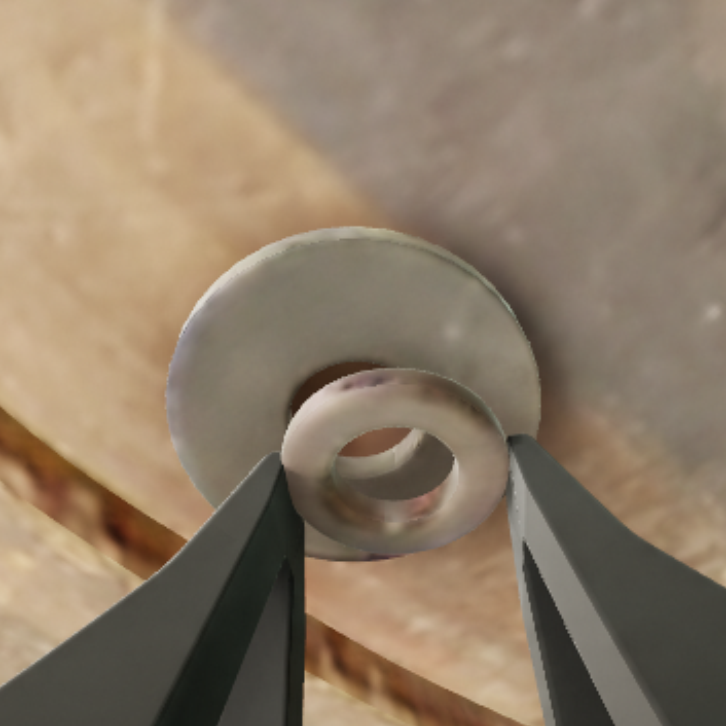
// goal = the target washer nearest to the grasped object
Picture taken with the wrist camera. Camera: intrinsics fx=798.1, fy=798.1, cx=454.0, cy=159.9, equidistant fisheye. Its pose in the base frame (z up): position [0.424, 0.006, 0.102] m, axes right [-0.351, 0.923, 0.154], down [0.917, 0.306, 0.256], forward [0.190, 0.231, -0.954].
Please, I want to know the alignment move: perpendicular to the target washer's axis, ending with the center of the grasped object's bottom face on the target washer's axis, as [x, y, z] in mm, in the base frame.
[0.8, -4.7, 0.0]
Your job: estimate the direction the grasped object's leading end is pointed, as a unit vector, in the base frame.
[-0.13, 0.02, -0.99]
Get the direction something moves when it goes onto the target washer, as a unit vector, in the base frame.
[0.00, 0.00, -1.00]
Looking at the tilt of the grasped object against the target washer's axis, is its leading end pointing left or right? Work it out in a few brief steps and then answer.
Leading end at (394, 456)
10 mm back along its center line: (397, 509)
If it were straight, that would be at (402, 503)
The difference has a component of 5.4 px left
At about 8.09 px/mm, that's 5.4 / 8.09 = 0.7 mm
Its rear end leans asin(0.7 / 10) = 4° that way, so its leading end points right
=> Right
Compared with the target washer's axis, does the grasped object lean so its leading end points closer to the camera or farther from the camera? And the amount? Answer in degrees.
6° closer
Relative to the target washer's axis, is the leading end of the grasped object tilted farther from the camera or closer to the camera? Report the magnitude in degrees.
6° closer
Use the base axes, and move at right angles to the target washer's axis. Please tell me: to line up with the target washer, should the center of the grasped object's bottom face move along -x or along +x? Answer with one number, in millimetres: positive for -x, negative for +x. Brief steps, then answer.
Move right ≈ -4.6 mm, along [-0.40, 0.92, 0.00]
Move farther from the camera ≈ -1.1 mm, along [0.92, 0.40, 0.00]
x: -4.6 × -0.4 + -1.1 × 0.92 = 0.8 mm
=> -0.8
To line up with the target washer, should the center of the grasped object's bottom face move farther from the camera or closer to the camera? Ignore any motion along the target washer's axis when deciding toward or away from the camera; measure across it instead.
Closer
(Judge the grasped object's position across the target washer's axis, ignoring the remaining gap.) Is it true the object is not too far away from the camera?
No
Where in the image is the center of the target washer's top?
(356, 422)
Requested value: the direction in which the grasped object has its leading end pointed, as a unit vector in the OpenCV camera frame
[-0.09, -0.36, 0.93]
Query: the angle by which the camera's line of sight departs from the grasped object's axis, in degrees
43
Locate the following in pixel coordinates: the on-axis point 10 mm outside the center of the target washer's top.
(360, 464)
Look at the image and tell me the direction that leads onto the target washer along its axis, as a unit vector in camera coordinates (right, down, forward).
[-0.15, -0.26, 0.95]
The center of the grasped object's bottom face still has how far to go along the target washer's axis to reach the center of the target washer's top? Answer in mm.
7.6 mm
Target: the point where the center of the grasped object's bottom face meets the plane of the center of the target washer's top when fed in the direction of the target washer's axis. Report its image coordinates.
(390, 425)
